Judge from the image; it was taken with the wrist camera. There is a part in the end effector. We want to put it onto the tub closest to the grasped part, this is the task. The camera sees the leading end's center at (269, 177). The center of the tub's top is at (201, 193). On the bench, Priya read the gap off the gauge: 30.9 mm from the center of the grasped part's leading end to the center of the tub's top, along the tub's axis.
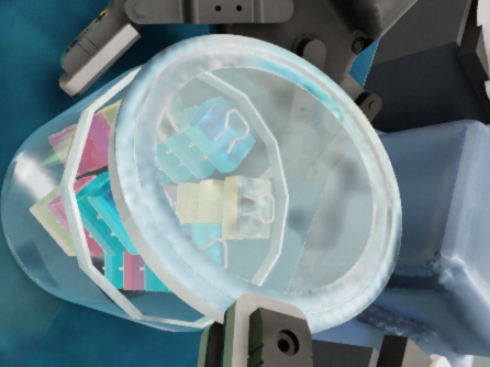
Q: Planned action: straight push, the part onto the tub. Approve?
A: No. Tilt the part's tail end 20 degrees down in the image and 11 degrees away from the camera, pivoting on its leading end. Move the part 2 mm down in the image and 5 mm toward the camera. Then push it straight on.
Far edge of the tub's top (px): (288, 180)
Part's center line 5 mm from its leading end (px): (277, 171)
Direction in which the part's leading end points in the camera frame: [-0.54, 0.41, 0.73]
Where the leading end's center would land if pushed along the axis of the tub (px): (211, 185)
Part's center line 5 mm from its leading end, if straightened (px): (280, 176)
